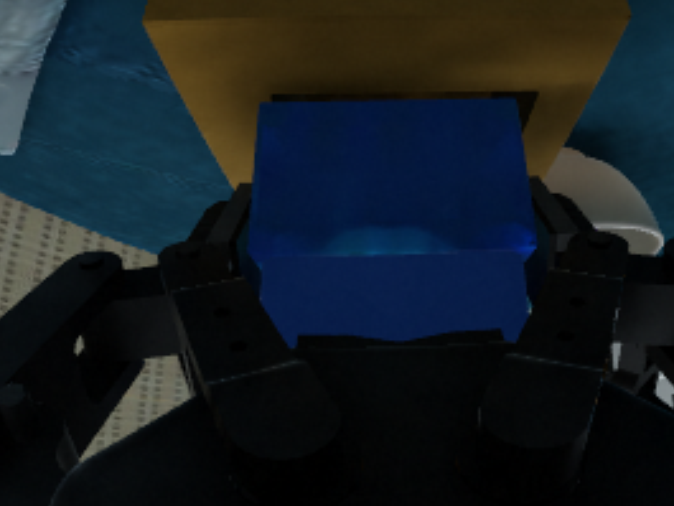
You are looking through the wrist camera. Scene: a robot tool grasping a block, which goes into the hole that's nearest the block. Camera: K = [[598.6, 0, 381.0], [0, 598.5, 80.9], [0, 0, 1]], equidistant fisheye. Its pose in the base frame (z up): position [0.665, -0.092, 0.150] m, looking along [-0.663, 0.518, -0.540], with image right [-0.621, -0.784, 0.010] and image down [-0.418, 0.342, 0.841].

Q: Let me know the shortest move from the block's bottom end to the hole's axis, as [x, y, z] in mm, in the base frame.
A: [-5.5, -1.5, 0.0]
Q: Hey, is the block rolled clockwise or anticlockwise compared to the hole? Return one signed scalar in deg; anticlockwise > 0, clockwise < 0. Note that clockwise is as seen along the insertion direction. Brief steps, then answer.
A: Across its leading end, its midline runs from [277, 158] to [496, 154]
Matched to the hole, that would run from [277, 159] to [497, 154]
So it's rolled about 1° clockwise
Answer: -1
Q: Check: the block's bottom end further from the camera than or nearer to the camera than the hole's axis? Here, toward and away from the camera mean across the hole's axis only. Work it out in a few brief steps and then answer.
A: Leading end at [387, 157], hole at [403, 153]
Gap along the axis ≈ 3.0 mm
Pushed straight in, it lands at [387, 148]
Its miss has a component of 5.4 px nearer to the camera
Scale that way ≈ 1.53 px/mm
Offset = 5.4 / 1.53 = 3.5 mm
Answer: Nearer
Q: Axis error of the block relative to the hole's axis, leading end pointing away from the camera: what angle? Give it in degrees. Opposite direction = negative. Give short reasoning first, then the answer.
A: If it were straight, the block would be seen about 65° from end-on
It's seen about 65° from end-on
Its rear end leans 65 - 65 = 0°
Answer: 0
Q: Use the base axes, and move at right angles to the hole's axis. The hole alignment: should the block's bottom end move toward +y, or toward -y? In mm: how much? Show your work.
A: Move to the right ≈ 4.5 mm, along [-0.60, -0.80, 0.00]
Move further from the camera ≈ 3.5 mm, along [-0.80, 0.60, 0.00]
y: 4.5 × -0.8 + 3.5 × 0.6 = -1.5 mm
Answer: 1.5 mm -y
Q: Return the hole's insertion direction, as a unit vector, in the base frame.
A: [0.00, 0.00, -1.00]
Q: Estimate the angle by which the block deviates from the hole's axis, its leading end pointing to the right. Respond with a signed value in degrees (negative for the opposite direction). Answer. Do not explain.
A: -1
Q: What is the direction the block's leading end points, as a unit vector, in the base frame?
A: [0.01, 0.01, -1.00]
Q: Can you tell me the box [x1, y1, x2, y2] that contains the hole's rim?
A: [269, 90, 540, 196]
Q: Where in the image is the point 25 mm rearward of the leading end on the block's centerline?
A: [389, 242]
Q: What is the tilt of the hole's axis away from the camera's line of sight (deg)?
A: 64
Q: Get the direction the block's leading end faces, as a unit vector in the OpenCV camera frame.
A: [-0.02, -0.84, 0.54]
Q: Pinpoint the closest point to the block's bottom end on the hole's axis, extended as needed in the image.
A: [403, 162]
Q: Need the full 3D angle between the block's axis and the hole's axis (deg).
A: 1
